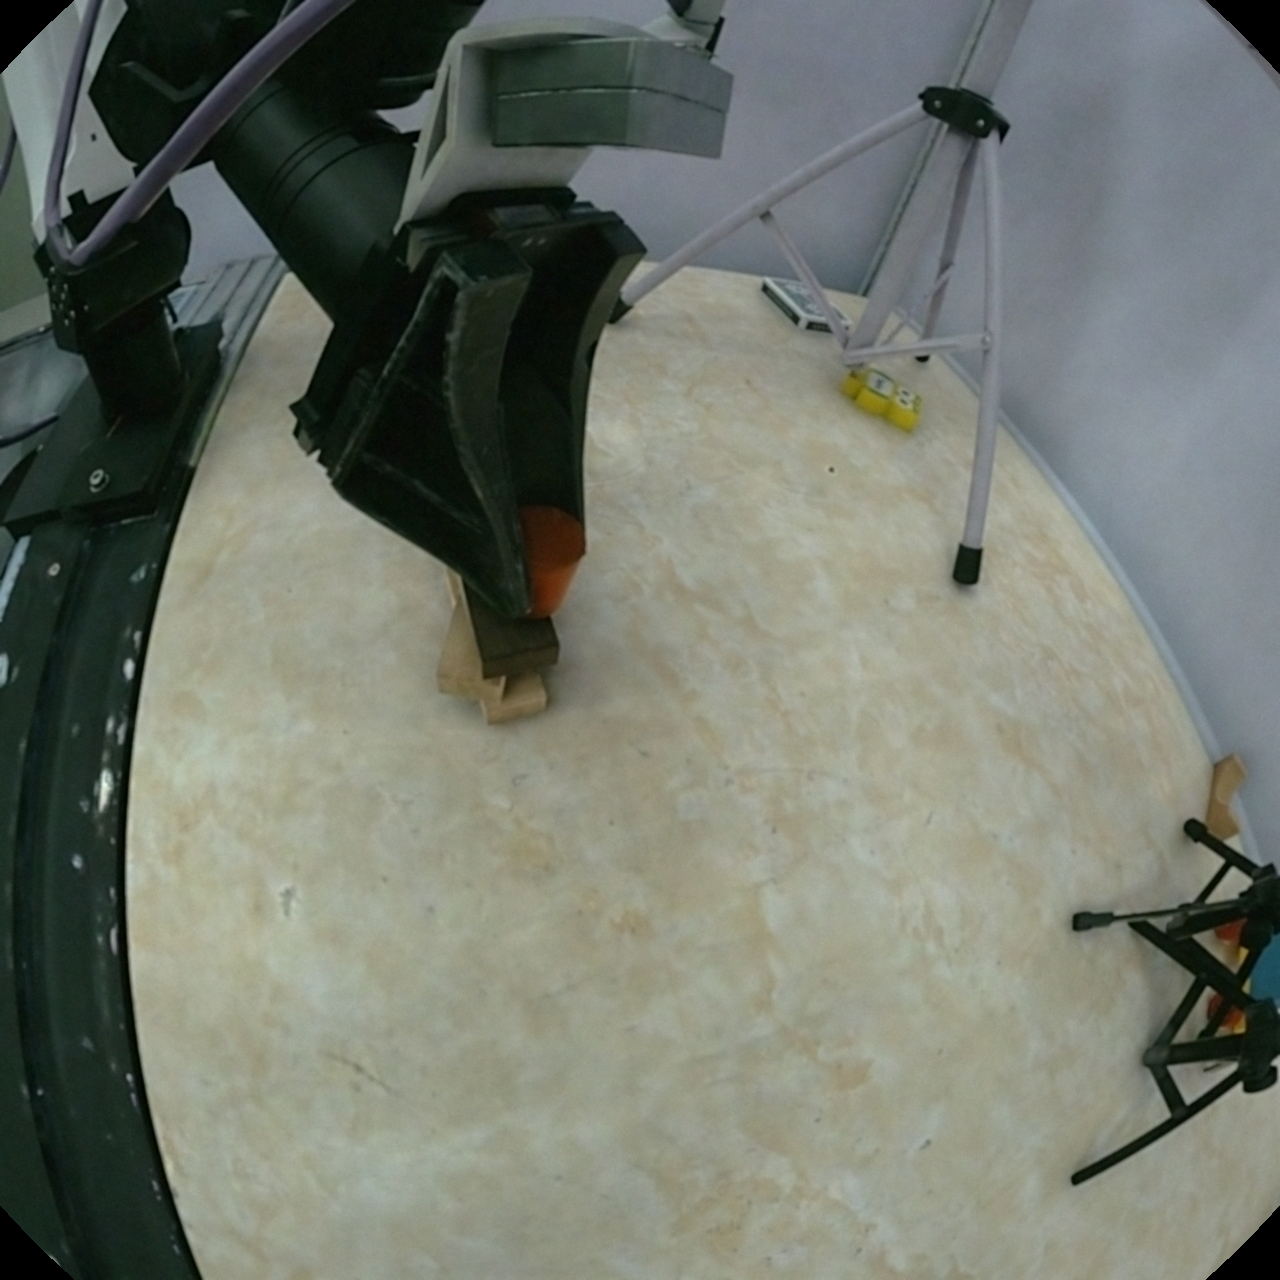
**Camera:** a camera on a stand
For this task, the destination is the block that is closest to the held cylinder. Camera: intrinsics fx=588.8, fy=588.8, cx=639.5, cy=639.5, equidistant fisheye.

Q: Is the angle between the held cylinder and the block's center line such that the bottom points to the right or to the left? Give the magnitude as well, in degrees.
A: Left, 9 degrees
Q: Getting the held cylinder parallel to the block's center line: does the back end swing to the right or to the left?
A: Left
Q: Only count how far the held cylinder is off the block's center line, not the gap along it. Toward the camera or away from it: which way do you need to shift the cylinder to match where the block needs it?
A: Away
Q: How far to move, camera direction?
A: 2 mm away from the camera.
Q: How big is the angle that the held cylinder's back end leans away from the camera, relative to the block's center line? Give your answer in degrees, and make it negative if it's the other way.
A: 2
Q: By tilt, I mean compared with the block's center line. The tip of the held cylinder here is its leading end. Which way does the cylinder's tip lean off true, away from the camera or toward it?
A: Toward
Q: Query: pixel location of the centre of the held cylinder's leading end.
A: (528, 587)
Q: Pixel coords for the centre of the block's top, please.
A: (502, 588)
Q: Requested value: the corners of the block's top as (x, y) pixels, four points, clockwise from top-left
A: (451, 538), (521, 526), (561, 645), (480, 662)
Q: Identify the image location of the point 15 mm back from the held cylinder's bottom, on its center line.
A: (536, 561)
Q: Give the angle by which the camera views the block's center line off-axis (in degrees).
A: 37 degrees
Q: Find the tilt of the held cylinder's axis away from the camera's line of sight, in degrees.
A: 41 degrees
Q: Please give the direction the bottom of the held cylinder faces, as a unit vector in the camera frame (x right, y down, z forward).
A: [-0.34, 0.55, 0.76]
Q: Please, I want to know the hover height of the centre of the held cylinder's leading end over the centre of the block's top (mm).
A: 4 mm
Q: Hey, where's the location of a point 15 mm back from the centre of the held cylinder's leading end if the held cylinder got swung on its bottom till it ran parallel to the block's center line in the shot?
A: (530, 562)
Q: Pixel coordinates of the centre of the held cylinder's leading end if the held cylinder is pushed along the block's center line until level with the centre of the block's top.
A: (528, 593)
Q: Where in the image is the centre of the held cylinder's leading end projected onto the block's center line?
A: (502, 581)
